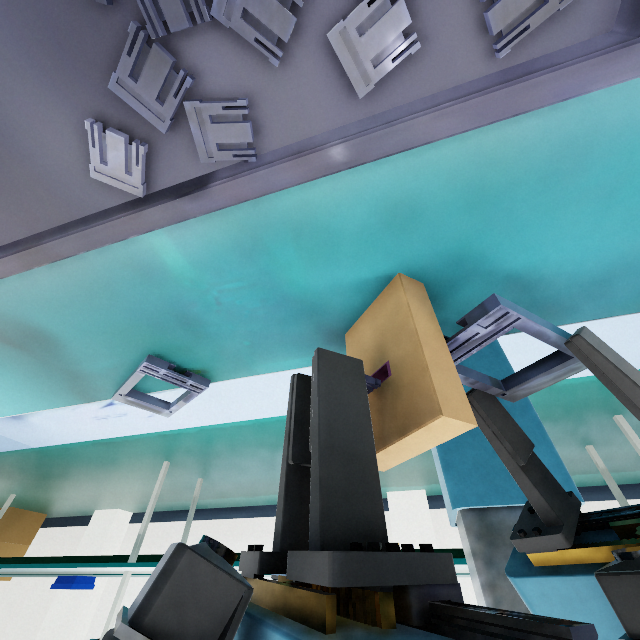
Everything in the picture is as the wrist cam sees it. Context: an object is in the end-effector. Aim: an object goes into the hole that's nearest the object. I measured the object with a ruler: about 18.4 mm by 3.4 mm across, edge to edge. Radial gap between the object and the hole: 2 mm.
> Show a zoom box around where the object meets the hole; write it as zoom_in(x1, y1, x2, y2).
zoom_in(320, 350, 420, 450)
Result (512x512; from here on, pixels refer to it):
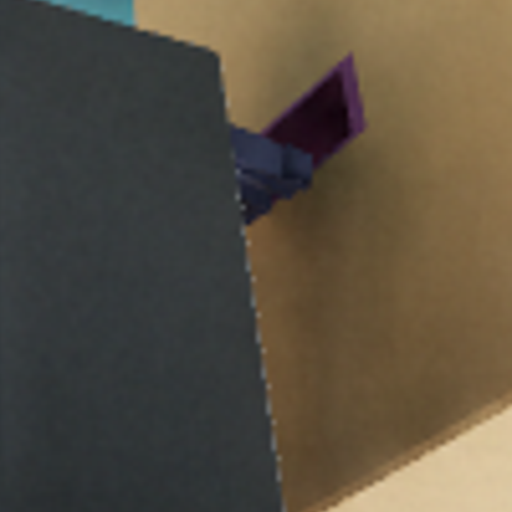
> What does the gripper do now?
Swing the object's rear end 6.3° toward the bottom of the picture and 3.3° nearer to the camera, pivoting on its leading end. Roll it 6.7° anticlockwise, as seen from its rear end. Shift the object 5 mm toward the top of the picture and 2 mm further from the camera. Then push it straight in.
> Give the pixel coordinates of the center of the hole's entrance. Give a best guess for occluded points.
[279, 156]
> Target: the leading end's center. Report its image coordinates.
[255, 205]
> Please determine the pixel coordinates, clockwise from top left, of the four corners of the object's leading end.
[205, 222], [312, 155], [311, 186], [202, 252]
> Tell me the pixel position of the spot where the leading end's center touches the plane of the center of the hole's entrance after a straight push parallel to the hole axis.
[277, 211]
